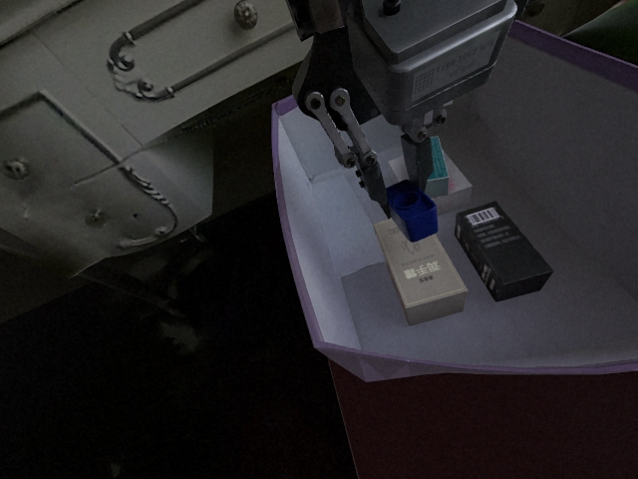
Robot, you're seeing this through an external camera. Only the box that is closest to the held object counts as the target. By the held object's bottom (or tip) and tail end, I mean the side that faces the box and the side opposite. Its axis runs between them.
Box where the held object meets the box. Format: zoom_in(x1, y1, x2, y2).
zoom_in(350, 180, 540, 370)
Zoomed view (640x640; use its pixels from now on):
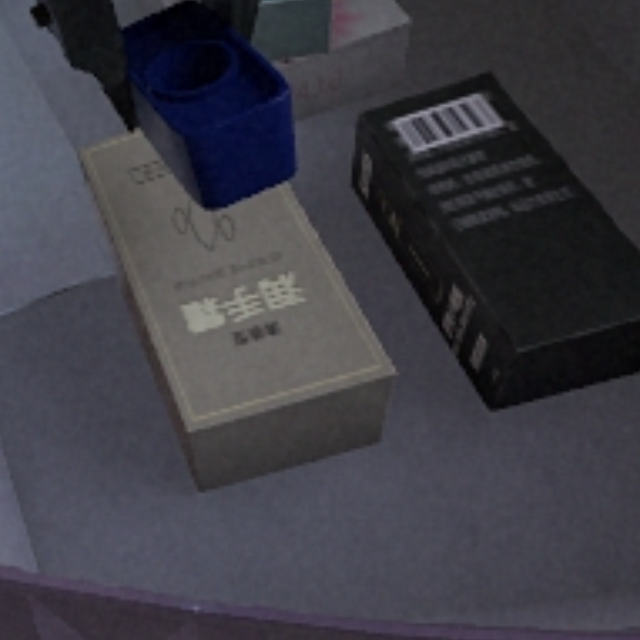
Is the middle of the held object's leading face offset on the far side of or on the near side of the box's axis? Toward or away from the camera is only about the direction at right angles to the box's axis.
Far side
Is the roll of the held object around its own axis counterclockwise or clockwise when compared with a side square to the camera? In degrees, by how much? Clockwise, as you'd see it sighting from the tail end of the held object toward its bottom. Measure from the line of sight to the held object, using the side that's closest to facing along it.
Counterclockwise, 17°
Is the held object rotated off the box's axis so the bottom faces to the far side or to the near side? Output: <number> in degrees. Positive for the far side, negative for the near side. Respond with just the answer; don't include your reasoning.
-11
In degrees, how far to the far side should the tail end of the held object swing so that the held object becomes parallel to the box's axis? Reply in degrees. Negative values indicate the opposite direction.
-11
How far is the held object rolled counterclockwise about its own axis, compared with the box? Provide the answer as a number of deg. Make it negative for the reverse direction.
+6
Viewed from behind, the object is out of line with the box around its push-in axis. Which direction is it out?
Counterclockwise
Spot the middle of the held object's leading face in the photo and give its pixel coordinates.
(208, 143)
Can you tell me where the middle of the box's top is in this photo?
(214, 243)
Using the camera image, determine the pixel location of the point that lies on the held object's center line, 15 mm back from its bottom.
(197, 95)
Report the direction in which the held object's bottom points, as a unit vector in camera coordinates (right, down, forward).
[0.39, 0.70, 0.60]
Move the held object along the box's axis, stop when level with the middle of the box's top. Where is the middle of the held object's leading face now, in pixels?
(216, 230)
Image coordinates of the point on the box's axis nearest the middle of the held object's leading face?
(205, 157)
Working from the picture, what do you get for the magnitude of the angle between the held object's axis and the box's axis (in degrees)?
12°
